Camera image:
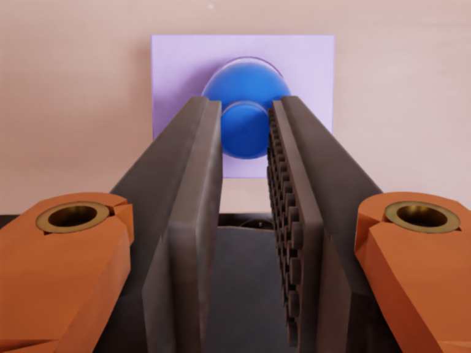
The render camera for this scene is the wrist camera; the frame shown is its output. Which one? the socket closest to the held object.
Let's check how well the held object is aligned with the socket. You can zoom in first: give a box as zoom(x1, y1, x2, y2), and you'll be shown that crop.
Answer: zoom(150, 0, 300, 150)
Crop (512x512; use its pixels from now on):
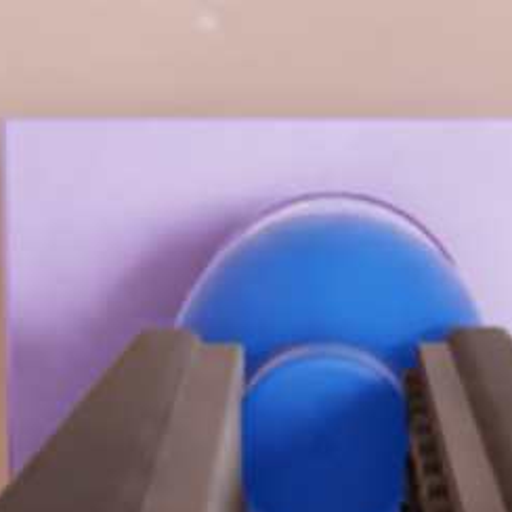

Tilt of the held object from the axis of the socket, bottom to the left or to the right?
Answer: right

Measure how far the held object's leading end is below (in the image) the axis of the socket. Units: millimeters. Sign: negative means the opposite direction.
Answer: -0.1

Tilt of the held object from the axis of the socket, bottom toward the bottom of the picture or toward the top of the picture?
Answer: up

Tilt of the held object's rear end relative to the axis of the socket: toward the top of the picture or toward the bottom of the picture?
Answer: down
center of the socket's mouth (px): [332, 334]
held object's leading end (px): [334, 328]
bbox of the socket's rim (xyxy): [191, 191, 472, 475]
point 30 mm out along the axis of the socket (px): [345, 312]
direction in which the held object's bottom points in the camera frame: [0.04, -0.36, 0.93]
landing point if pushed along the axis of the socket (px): [331, 333]
